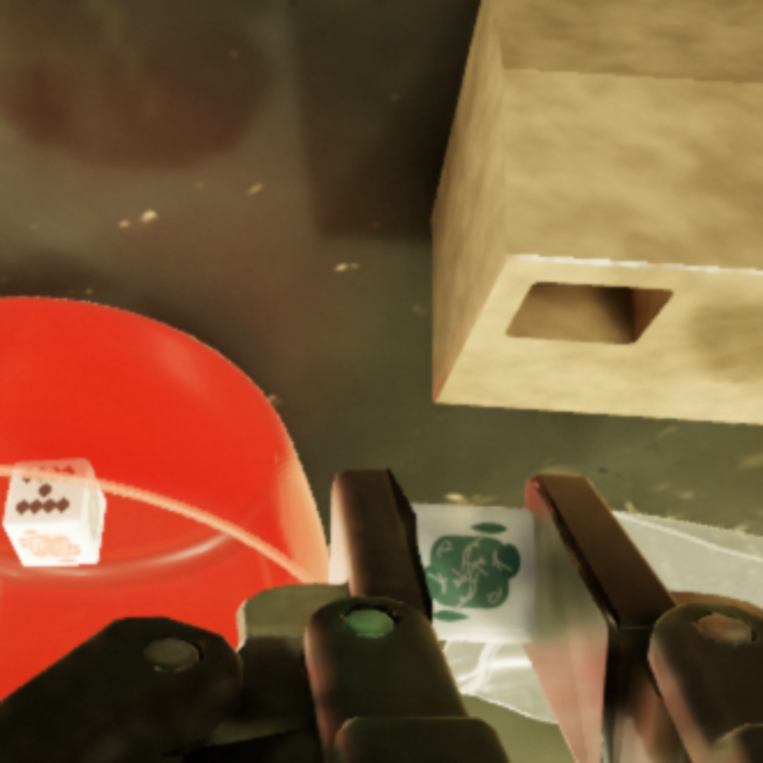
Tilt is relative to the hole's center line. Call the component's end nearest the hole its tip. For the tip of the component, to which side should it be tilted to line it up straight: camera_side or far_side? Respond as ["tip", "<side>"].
["tip", "far_side"]

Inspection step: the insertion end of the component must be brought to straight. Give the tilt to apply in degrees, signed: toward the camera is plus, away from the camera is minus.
-11°

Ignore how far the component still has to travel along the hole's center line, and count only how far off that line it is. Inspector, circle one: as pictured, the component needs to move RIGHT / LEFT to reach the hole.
Right
